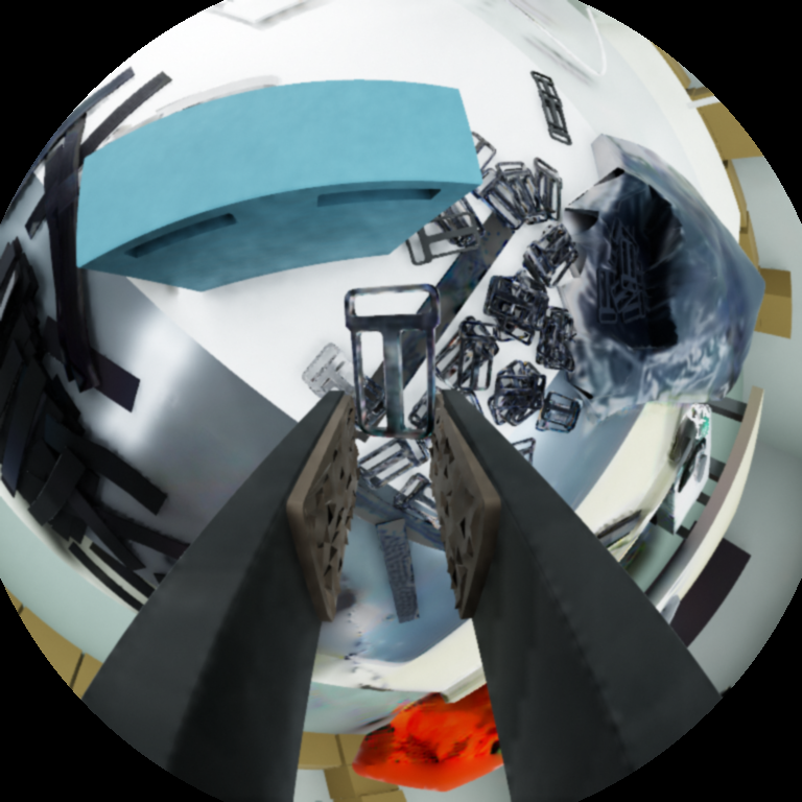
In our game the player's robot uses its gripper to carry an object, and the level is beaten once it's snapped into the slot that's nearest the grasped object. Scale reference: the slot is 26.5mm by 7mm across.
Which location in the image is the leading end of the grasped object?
(389, 285)
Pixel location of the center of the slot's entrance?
(379, 195)
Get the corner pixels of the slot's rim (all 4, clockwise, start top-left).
(317, 195), (442, 189), (430, 199), (317, 207)
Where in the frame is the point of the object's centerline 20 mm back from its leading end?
(393, 373)
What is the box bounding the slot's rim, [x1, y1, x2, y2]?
[317, 189, 442, 207]
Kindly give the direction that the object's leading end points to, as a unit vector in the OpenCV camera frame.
[-0.04, -0.95, -0.29]
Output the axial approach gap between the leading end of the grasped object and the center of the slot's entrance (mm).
20
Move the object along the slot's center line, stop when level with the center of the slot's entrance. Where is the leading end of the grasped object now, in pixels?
(376, 200)
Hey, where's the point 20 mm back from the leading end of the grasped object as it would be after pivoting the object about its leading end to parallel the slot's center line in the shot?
(402, 372)
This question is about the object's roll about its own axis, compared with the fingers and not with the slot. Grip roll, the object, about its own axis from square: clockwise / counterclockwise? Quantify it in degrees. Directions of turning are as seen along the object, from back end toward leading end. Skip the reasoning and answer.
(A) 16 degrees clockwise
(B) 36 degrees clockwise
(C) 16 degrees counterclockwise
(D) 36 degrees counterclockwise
C
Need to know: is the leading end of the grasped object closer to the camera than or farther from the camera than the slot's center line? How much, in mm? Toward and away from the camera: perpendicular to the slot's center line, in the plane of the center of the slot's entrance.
3 mm farther
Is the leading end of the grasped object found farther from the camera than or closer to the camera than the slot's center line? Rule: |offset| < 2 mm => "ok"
Farther
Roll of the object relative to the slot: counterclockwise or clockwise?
Counterclockwise
